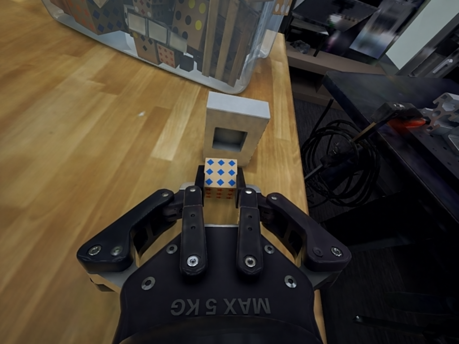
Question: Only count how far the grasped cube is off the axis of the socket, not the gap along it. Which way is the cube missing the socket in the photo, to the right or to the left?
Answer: It's missing it to the left.
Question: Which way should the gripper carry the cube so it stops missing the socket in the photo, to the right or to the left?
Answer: It should carry it to the right.
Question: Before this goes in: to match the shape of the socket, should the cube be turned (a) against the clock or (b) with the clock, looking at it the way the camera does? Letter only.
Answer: b
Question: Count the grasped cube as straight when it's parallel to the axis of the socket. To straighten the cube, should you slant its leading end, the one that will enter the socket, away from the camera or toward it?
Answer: away
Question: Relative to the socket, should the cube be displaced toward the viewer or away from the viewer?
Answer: Toward the viewer
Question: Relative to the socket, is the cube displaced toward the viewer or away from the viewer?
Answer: Away from the viewer
